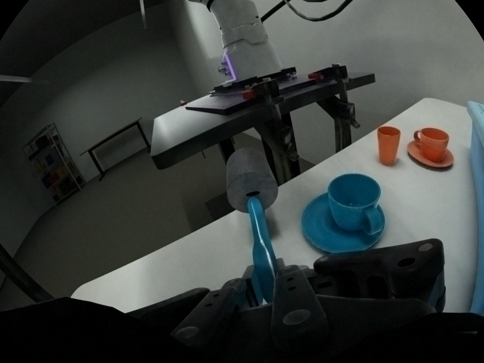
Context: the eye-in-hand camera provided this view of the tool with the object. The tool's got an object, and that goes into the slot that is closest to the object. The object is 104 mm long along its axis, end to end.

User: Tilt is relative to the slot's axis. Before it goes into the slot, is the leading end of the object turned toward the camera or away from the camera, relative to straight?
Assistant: toward
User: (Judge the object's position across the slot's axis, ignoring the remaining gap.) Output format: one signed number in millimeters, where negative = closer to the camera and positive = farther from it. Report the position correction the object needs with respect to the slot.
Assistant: -1.9
